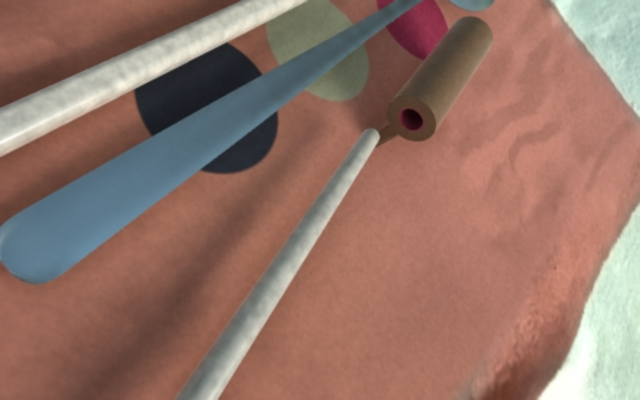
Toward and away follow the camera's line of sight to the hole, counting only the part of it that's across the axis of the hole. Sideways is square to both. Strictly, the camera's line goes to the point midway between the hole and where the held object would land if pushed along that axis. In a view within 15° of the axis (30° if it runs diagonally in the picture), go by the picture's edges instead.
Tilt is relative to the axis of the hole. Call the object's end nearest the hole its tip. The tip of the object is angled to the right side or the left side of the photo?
It is angled to the left side.

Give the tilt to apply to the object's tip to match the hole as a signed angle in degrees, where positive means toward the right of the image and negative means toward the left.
+3°

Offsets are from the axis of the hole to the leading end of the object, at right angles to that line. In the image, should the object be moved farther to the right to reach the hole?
Yes

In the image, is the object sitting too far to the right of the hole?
No

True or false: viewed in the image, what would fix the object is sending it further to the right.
True

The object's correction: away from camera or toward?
Toward the camera.
